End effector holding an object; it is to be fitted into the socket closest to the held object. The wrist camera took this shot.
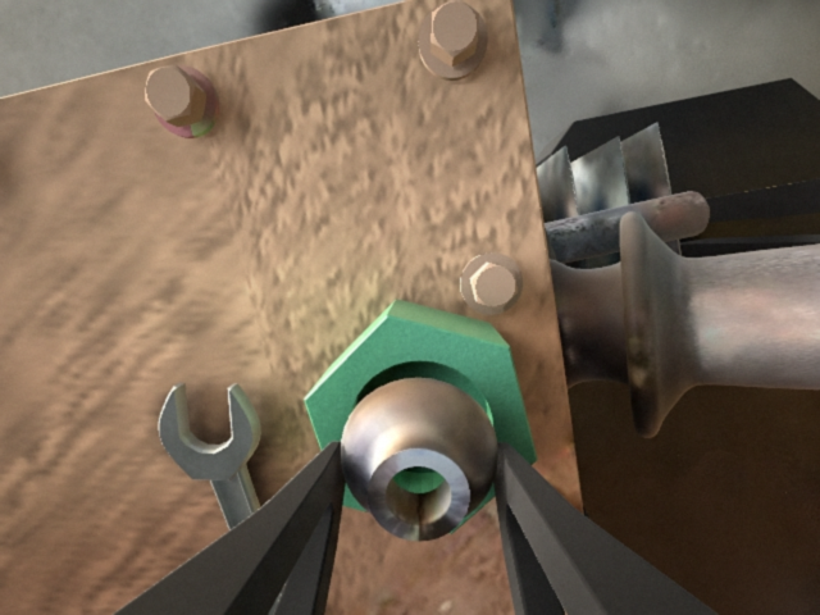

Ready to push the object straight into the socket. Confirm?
Yes. It's lined up and straight, so guide it straight in.
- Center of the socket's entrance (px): (420, 430)
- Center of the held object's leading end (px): (418, 447)
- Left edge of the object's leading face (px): (343, 444)
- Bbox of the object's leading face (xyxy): [344, 376, 493, 513]
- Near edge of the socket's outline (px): (423, 360)
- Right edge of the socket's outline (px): (493, 433)
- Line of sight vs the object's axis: 30.7°
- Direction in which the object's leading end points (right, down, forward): [0.03, -0.17, 0.98]
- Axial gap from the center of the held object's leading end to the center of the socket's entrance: 11 mm
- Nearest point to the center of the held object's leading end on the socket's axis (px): (420, 449)
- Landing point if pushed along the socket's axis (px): (419, 428)
